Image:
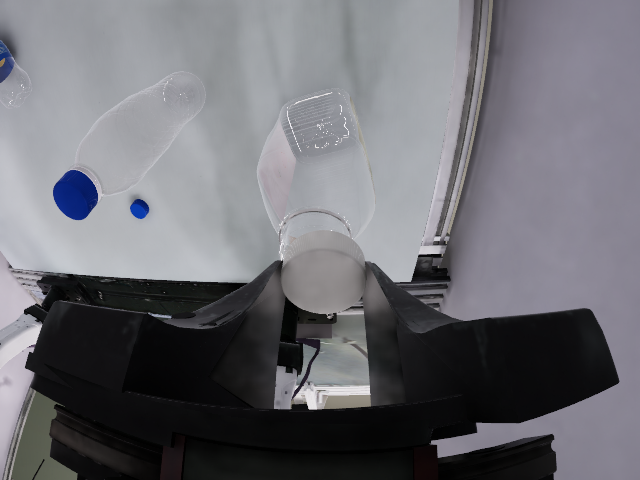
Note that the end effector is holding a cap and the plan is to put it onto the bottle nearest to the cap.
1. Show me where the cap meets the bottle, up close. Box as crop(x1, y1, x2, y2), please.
crop(200, 150, 390, 340)
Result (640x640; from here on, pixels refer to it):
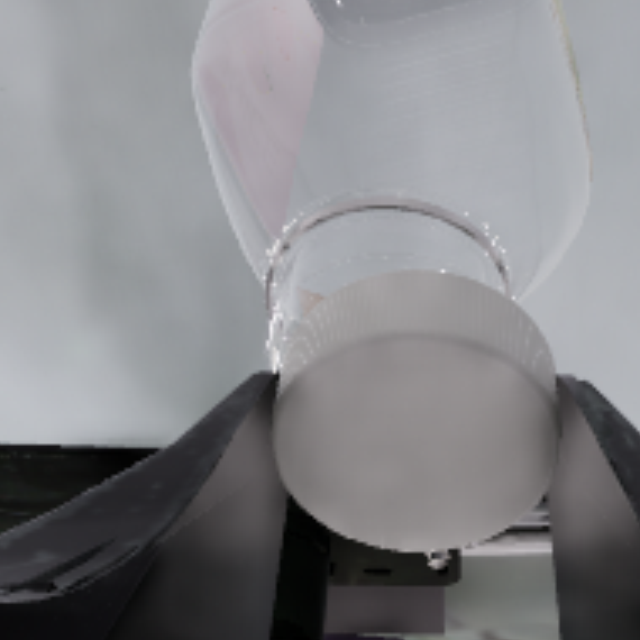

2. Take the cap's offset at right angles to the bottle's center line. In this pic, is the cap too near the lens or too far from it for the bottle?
Too near

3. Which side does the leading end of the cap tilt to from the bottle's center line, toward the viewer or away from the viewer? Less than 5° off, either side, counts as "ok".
Away

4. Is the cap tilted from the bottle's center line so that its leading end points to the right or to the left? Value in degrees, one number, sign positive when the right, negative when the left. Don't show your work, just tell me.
1
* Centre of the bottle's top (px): [383, 368]
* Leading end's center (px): [418, 387]
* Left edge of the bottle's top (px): [268, 363]
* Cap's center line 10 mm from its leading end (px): [416, 428]
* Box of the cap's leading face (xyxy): [281, 269, 555, 487]
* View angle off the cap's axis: 38°
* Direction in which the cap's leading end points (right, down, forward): [0.04, -0.54, 0.84]
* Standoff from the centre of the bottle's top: 6 mm
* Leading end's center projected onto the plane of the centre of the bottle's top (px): [419, 360]
